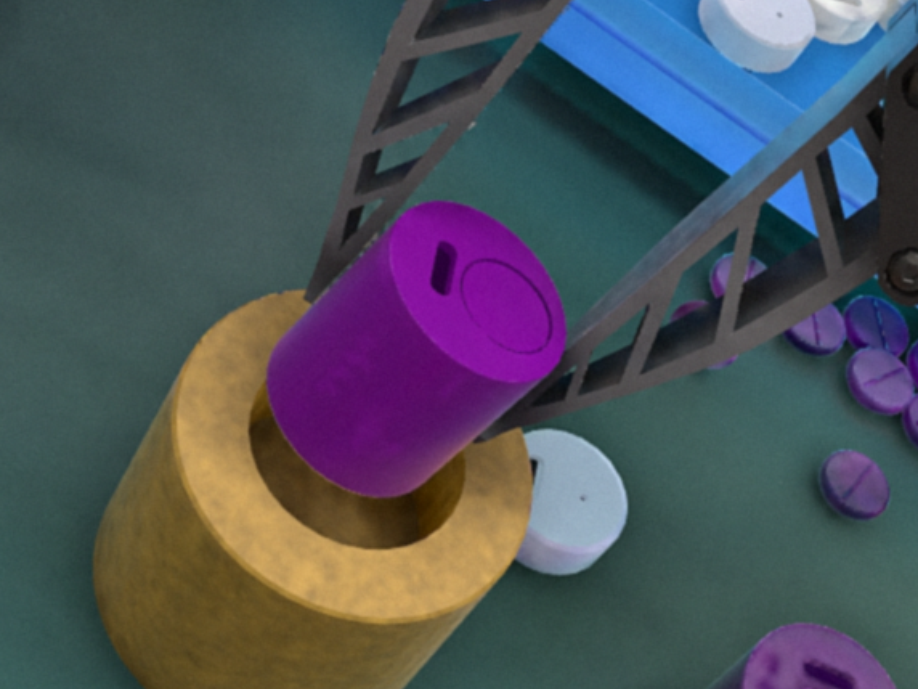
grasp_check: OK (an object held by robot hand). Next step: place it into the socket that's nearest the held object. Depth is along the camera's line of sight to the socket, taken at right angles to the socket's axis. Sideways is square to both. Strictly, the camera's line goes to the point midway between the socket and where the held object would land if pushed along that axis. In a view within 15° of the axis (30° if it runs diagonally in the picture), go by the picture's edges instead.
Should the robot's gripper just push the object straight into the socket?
Not yet. Swing the object's back end 9.3° to the left and 9.0° toward the viewer, pivoting on its lower end. Move the object 3.5 mm to the right. Then guide it straight in.
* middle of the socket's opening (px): [359, 446]
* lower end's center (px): [353, 409]
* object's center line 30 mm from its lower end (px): [480, 289]
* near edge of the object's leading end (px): [313, 471]
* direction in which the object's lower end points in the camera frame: [-0.58, 0.54, 0.61]
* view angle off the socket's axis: 36.6°
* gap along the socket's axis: 5.5 mm
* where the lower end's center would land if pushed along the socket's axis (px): [339, 429]
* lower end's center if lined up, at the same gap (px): [373, 426]
